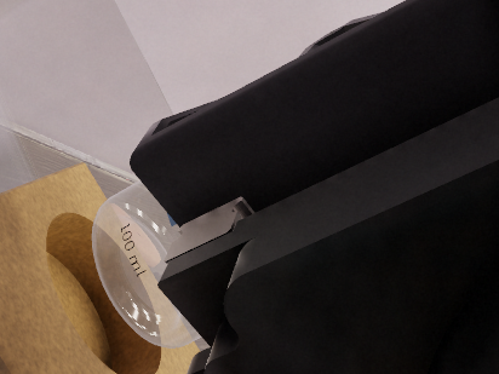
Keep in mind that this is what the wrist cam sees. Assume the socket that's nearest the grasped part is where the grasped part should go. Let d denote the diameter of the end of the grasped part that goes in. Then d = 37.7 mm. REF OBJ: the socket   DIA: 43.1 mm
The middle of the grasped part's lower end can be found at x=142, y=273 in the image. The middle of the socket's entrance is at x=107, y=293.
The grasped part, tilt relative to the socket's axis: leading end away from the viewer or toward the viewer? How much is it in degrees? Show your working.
If it were straight, the grasped part would be seen about 69° from end-on
It's seen about 62° from end-on
Its tail end leans 69 - 62 = 7° toward the viewer, so its leading end points away from the viewer
Answer: 7° away
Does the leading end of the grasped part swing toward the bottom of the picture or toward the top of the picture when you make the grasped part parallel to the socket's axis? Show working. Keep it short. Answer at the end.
Leading end at x=142, y=273
10 mm back along its center line: x=178, y=253
If it were straight, that would be at x=179, y=251
The difference has a component of 1.4 px toward the bottom of the picture
At about 4.41 px/mm, that's 1.4 / 4.41 = 0.3 mm
Its tail end leans asin(0.3 / 10) = 2° that way, so its leading end points toward the top of the picture
Answer: down
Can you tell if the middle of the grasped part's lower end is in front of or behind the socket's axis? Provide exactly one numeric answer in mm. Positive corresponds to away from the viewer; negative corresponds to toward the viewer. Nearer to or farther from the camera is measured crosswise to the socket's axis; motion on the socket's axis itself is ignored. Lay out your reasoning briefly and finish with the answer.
Leading end at x=142, y=273, socket at x=107, y=293
Gap along the axis ≈ 9.9 mm
Pushed straight in, it lands at x=104, y=295
Its miss has a component of 3.6 px toward the viewer
Scale that way ≈ 1.89 px/mm
Offset = 3.6 / 1.89 = 1.9 mm
Answer: -1.9
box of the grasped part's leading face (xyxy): [87, 201, 190, 351]
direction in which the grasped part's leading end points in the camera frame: [-0.86, 0.49, 0.13]
